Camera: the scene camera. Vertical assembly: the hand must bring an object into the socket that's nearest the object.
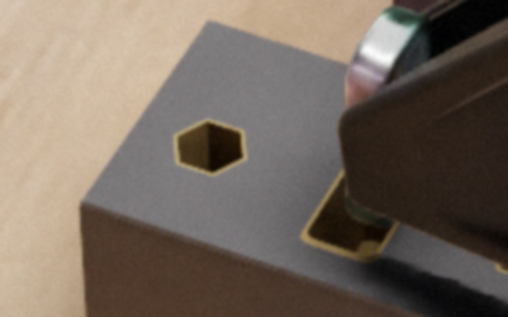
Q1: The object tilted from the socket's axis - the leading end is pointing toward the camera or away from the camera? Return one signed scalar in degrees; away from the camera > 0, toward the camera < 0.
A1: 0

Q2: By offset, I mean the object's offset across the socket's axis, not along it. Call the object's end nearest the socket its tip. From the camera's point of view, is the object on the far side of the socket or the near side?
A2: The near side

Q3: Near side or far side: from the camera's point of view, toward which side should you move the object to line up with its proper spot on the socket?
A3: Far side

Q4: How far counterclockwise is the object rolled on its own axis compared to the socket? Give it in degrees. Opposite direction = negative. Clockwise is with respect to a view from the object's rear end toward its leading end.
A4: -2

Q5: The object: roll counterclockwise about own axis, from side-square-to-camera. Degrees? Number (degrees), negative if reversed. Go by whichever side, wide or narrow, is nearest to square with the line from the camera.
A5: -27
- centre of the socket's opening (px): [368, 199]
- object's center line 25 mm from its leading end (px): [388, 35]
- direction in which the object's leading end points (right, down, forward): [-0.01, 0.69, 0.72]
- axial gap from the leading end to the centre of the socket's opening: 2 mm
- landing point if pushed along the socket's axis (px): [389, 211]
